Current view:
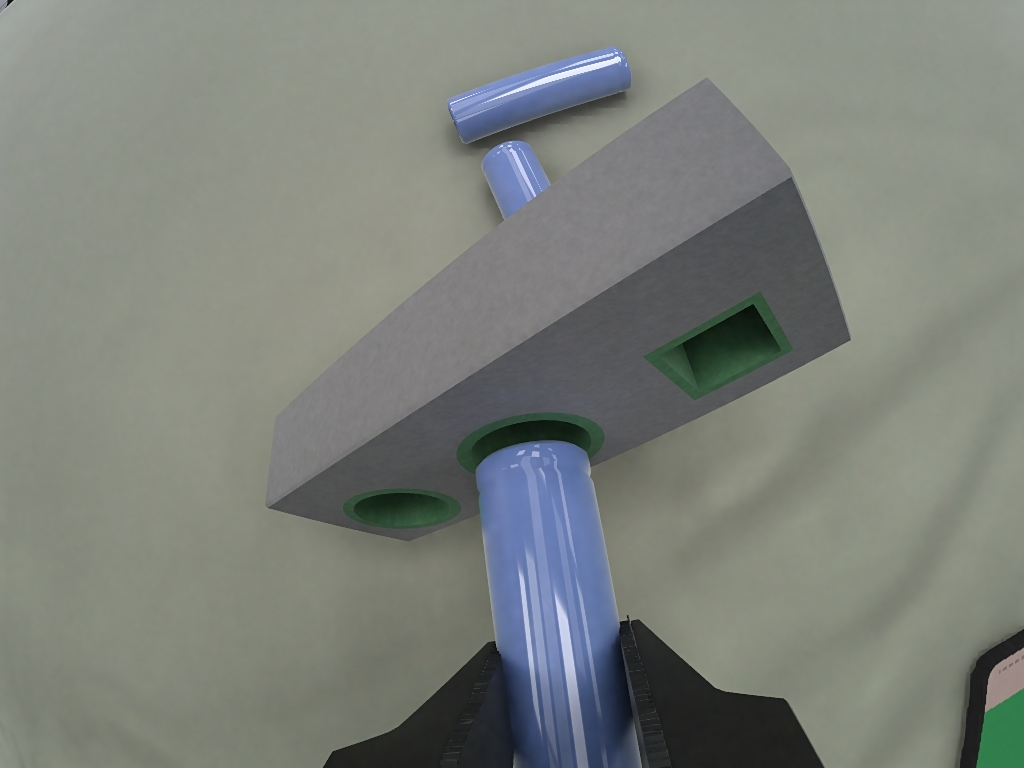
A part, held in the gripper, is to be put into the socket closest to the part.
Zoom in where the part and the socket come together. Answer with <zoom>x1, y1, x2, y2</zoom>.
<zoom>250, 238, 780, 768</zoom>
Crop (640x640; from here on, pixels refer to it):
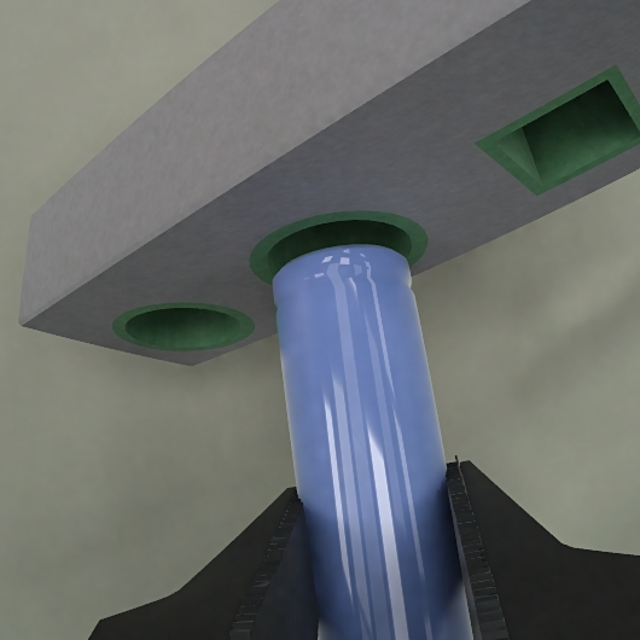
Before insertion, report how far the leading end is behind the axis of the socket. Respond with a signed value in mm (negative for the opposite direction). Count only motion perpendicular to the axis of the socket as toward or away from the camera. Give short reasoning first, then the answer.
Leading end at (339, 268), socket at (339, 256)
Gap along the axis ≈ 2.9 mm
Pushed straight in, it lands at (336, 249)
Its miss has a component of 7.8 px toward the viewer
Scale that way ≈ 3.21 px/mm
Offset = 7.8 / 3.21 = 2.4 mm
=> -2.4
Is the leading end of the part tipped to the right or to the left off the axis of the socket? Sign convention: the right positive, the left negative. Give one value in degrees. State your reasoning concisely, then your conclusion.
Leading end at (339, 268)
30 mm back along its center line: (374, 498)
If it were straight, that would be at (370, 499)
The difference has a component of 4.1 px to the right
At about 8.59 px/mm, that's 4.1 / 8.59 = 0.5 mm
Its rear end leans asin(0.5 / 30) = 1° that way, so its leading end points to the left
=> -1
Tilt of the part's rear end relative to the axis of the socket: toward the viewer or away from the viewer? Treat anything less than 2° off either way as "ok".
away
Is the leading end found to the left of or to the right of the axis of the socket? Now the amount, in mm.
0.2 mm left
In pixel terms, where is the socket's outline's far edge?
(343, 285)
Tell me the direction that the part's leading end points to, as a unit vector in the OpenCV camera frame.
[-0.13, -0.86, 0.49]
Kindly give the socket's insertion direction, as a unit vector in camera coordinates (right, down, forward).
[-0.11, -0.83, 0.55]
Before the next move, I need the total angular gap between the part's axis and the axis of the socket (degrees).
4
